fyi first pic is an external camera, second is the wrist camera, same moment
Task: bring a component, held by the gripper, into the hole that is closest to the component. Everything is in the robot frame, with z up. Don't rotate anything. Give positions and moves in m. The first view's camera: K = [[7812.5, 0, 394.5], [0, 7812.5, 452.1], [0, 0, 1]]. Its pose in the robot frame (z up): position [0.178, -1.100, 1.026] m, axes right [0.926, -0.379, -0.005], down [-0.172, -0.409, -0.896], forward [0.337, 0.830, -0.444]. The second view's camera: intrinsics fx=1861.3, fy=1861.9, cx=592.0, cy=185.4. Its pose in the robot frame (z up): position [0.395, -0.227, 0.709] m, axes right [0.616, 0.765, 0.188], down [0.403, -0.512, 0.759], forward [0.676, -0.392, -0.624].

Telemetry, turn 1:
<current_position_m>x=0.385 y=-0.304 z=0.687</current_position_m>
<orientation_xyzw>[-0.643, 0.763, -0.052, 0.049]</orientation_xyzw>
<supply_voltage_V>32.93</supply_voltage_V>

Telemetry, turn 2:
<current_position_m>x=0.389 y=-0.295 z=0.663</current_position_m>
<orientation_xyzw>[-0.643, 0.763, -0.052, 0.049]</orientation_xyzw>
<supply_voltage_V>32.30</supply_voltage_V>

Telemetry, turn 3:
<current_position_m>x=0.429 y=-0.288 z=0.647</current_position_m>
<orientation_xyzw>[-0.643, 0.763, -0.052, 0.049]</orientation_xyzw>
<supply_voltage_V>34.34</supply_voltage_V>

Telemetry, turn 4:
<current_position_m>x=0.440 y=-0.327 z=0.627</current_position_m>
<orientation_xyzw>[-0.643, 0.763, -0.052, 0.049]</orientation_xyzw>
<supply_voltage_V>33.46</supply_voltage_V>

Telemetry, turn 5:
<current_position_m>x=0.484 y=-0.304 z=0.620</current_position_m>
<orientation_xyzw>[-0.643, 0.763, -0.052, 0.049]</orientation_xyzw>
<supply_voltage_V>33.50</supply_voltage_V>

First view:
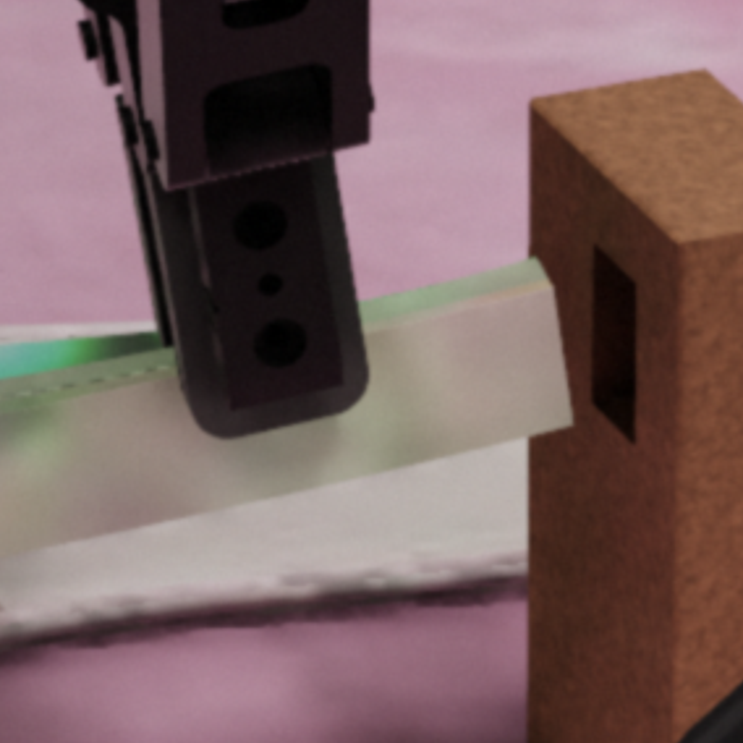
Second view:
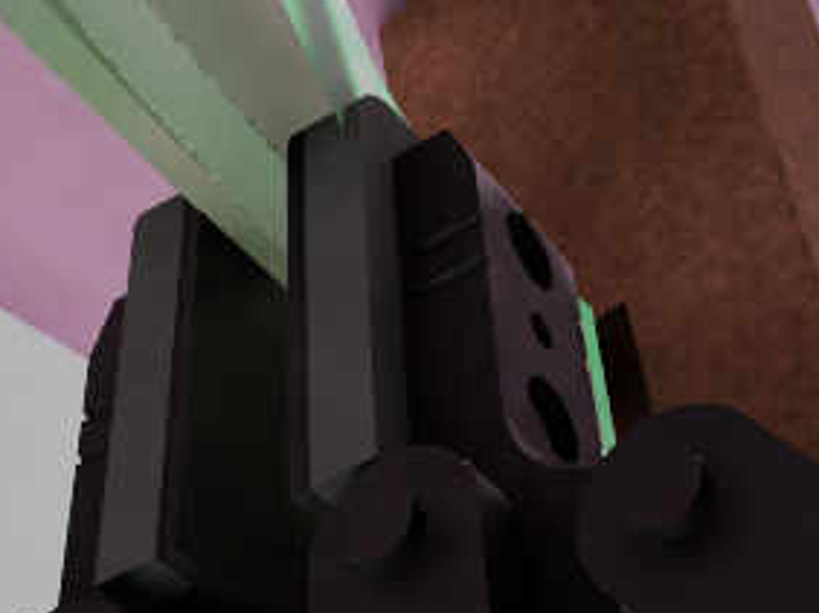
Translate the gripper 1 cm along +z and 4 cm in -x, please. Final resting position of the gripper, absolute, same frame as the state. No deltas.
x=0.444 y=-0.304 z=0.630
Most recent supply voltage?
33.50 V
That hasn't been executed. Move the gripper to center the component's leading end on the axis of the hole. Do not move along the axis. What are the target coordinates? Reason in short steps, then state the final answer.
Now at x=0.484 y=-0.304 z=0.620
Move by x=0.000 y=-0.001 z=-0.001
x: 0.484 + 0.000 = 0.484
y: -0.304 - 0.001 = -0.305
z: 0.620 - 0.001 = 0.619
Final answer: x=0.484 y=-0.305 z=0.619
